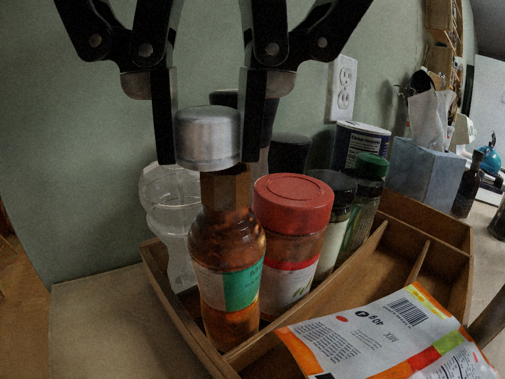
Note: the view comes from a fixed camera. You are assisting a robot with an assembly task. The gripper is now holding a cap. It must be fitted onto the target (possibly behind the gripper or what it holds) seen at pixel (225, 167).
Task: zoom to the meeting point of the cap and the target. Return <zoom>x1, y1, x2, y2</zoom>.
<zoom>120, 80, 250, 210</zoom>
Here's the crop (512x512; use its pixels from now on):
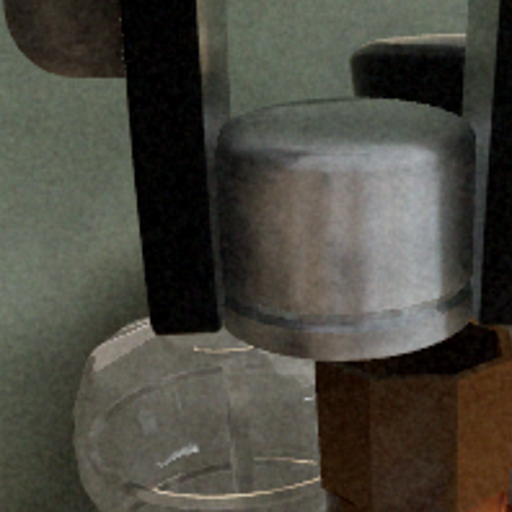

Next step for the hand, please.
Tilt the cap's top 7° away from the camera, pivoting on its lower end. Move the cap 0.78 cm right and 0.15 cm away from the camera. Then guide it straight on.

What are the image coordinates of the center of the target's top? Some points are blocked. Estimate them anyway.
(415, 342)

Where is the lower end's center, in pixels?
(346, 298)

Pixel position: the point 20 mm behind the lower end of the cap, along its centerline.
(346, 123)

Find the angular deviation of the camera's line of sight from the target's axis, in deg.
70°

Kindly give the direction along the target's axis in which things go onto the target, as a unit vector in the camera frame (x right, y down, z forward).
[-0.04, 0.90, 0.44]

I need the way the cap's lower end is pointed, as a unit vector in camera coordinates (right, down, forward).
[-0.08, 0.84, 0.54]

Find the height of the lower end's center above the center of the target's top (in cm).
0.60 cm

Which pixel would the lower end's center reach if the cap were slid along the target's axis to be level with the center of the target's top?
(347, 348)

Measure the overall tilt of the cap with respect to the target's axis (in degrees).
7°
